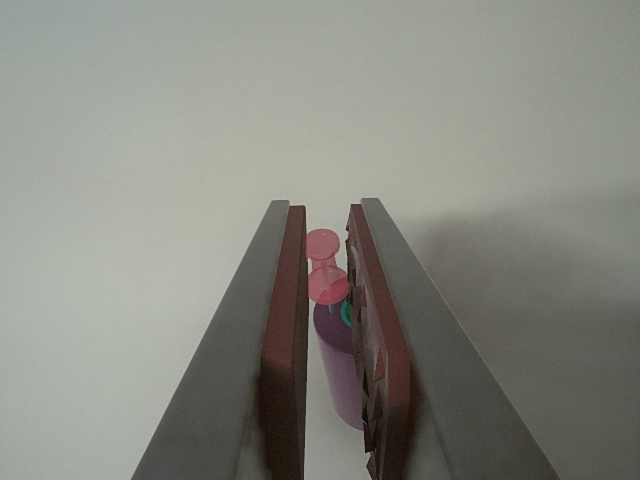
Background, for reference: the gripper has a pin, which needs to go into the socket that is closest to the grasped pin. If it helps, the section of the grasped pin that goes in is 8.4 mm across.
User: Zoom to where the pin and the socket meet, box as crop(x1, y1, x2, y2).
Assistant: crop(230, 180, 430, 380)
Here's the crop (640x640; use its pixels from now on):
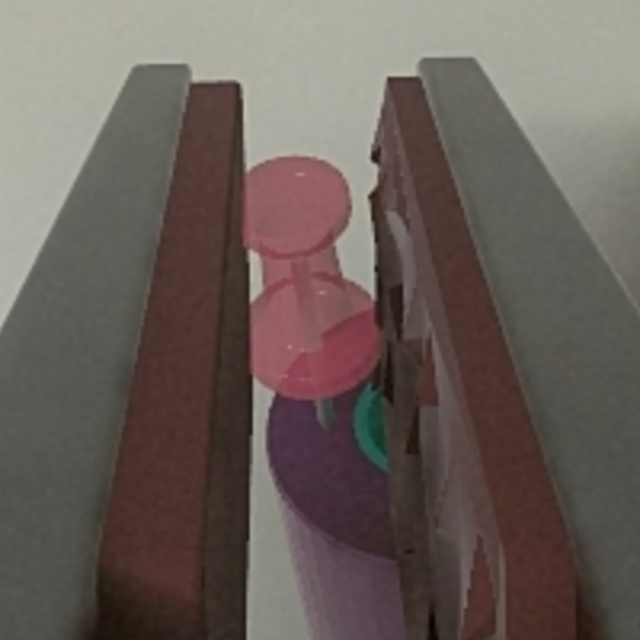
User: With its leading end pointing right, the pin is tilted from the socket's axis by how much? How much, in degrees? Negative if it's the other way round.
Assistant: 0
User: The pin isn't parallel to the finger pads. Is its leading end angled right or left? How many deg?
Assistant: Right, 6 deg
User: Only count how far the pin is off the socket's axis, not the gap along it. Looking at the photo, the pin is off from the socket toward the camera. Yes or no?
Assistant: Yes
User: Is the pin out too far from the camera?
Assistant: No
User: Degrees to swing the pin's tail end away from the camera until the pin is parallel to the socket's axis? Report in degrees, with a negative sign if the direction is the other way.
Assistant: 4
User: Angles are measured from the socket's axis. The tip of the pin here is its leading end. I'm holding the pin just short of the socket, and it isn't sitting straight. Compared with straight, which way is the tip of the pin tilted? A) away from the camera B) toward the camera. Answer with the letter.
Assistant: A
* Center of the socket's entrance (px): x=433, y=416
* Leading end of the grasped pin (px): x=330, y=439
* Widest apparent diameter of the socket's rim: 135 px
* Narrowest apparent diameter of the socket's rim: 105 px
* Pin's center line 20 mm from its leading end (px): x=295, y=239
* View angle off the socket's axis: 39 deg
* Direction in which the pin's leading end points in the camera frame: [0.12, 0.71, 0.69]
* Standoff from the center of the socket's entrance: 2.5 mm
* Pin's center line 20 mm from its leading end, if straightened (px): x=292, y=223
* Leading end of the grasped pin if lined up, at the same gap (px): x=431, y=393
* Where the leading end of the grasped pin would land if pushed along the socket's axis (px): x=334, y=461
